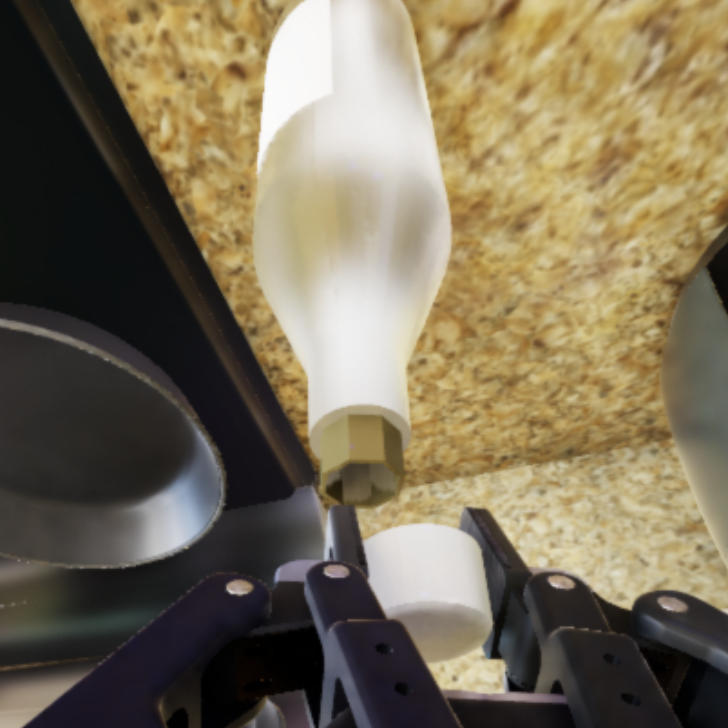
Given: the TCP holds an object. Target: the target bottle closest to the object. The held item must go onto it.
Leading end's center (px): [415, 562]
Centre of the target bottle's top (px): [361, 485]
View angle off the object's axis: 56.6°
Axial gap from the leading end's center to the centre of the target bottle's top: 34.8 mm
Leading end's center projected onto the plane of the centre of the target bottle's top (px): [404, 450]
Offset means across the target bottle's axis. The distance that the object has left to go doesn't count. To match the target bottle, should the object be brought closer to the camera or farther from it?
Farther
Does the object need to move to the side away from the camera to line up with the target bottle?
Yes
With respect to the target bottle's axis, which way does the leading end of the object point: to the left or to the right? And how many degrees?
0.6° left
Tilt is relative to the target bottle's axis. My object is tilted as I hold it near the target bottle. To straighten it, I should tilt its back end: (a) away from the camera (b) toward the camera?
a
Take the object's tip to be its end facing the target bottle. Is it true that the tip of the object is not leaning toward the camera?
Yes
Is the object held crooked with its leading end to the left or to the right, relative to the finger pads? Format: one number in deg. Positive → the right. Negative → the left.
-0.3
